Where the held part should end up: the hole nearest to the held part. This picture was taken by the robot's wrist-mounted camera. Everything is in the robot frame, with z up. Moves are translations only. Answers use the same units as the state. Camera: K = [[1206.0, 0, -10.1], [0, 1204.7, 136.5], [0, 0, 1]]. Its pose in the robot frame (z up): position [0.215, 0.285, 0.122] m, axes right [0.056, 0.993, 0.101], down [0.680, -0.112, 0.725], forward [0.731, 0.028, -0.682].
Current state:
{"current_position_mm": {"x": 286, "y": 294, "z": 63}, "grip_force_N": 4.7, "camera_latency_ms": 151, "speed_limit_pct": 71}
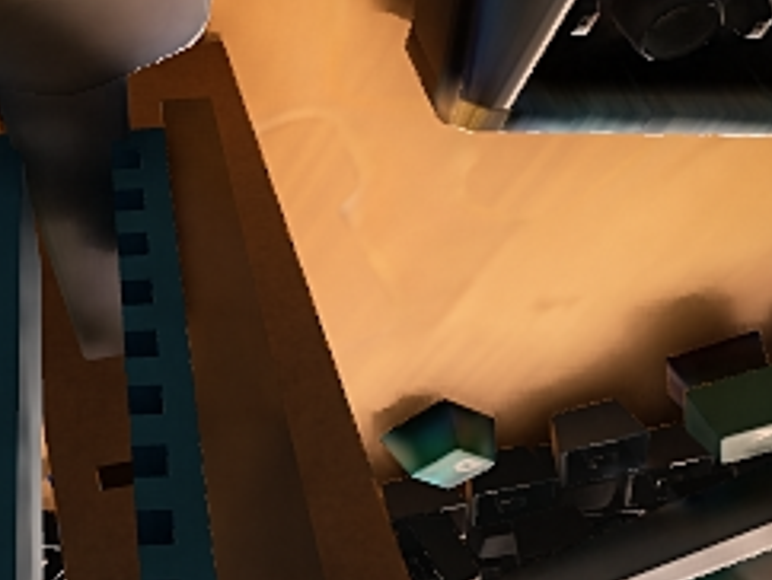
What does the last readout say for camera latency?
151 ms
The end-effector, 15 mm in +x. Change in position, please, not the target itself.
{"x": 15, "y": 0, "z": 0}
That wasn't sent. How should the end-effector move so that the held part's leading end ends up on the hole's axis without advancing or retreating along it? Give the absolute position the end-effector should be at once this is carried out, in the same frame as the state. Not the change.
{"x": 286, "y": 295, "z": 64}
